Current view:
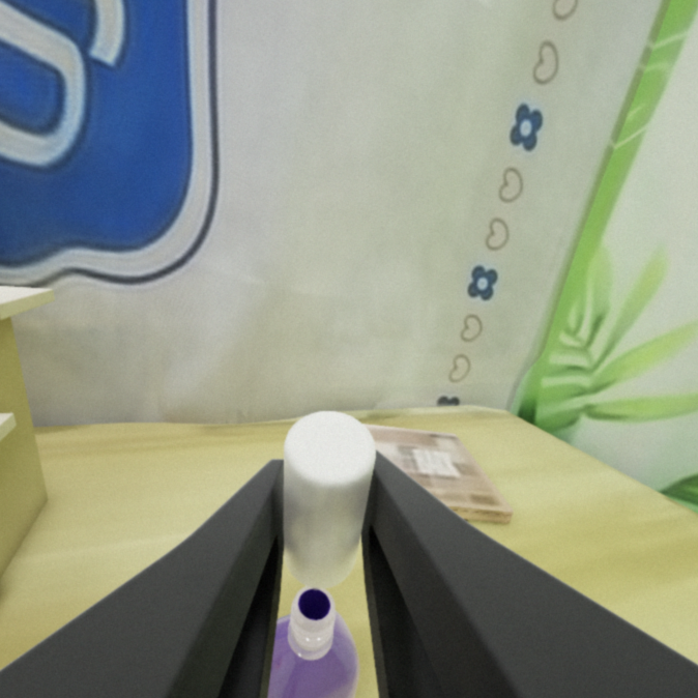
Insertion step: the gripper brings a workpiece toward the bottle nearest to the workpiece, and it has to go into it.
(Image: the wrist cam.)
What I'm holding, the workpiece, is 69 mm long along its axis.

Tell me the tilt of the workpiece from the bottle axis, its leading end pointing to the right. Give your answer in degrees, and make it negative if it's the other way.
1

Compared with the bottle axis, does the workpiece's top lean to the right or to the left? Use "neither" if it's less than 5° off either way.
neither

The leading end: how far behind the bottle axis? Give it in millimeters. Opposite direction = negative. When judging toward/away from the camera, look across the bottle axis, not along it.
3

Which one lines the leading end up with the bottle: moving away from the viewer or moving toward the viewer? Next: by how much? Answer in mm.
toward, 3 mm

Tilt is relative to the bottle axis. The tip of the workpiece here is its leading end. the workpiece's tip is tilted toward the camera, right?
no

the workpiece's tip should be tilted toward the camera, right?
yes

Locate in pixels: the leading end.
(316, 584)

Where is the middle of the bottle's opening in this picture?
(314, 603)

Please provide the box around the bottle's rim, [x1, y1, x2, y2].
[298, 588, 330, 619]

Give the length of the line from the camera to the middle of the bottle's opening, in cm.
11.5 cm

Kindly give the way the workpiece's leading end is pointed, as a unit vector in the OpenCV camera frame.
[-0.03, 0.73, 0.68]

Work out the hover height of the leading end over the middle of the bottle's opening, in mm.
4 mm

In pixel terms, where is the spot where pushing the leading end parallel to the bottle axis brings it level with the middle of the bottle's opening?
(315, 593)

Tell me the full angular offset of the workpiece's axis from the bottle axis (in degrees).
24°
